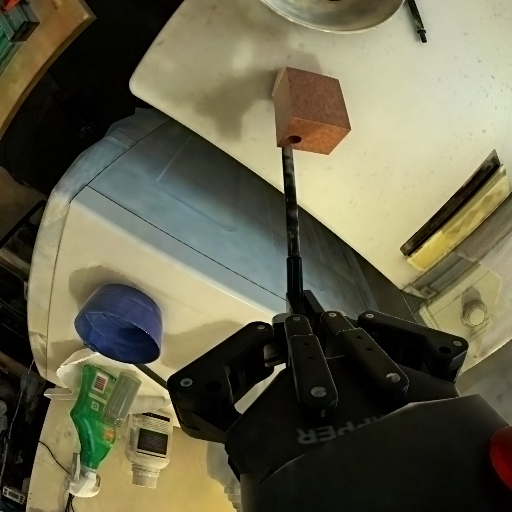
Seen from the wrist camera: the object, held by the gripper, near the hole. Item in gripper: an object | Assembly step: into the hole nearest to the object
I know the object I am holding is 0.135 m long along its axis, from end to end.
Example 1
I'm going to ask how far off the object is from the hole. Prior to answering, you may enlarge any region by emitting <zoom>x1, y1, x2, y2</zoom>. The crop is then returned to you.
<zoom>240, 100, 340, 200</zoom>
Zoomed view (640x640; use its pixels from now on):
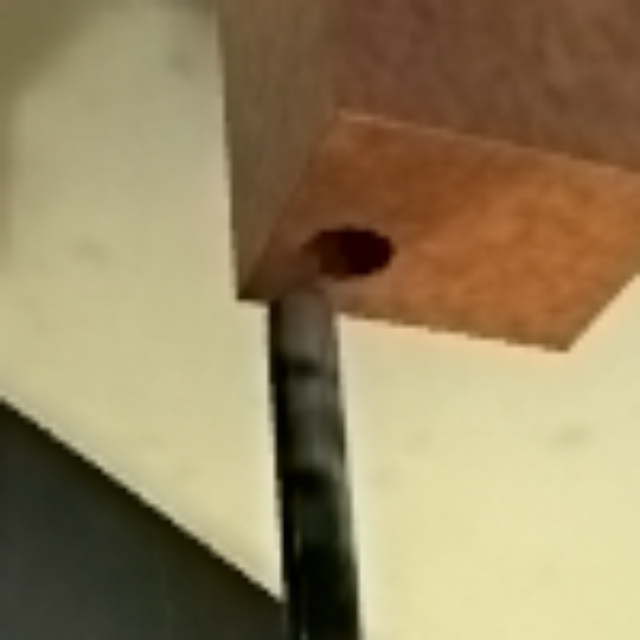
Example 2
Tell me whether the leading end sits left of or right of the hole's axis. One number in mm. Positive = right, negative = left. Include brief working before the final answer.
Leading end at [299, 302], hole at [347, 253]
Gap along the axis ≈ 3.9 mm
Pushed straight in, it lands at [297, 276]
Its miss has a component of 51.6 px left
Scale that way ≈ 8.48 px/mm
Offset = 51.6 / 8.48 = 6.1 mm
So: -6.1
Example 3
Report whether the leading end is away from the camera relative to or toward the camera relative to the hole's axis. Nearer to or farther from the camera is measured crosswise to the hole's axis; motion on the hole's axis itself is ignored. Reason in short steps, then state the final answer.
Leading end at [299, 302], hole at [347, 253]
Gap along the axis ≈ 3.9 mm
Pushed straight in, it lands at [297, 276]
Its miss has a component of 19.3 px away from the camera
Scale that way ≈ 4.68 px/mm
Offset = 19.3 / 4.68 = 4.1 mm
So: Away
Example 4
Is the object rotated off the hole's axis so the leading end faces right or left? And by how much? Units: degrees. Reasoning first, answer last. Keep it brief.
Leading end at [299, 302]
30 mm back along its center line: [318, 526]
If it were straight, that would be at [314, 526]
The difference has a component of 3.5 px right
At about 8.99 px/mm, that's 3.5 / 8.99 = 0.4 mm
Its rear end leans asin(0.4 / 30) = 1° that way, so its leading end points left
So: 1° left
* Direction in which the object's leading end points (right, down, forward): [-0.02, -0.99, 0.16]
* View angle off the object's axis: 57°
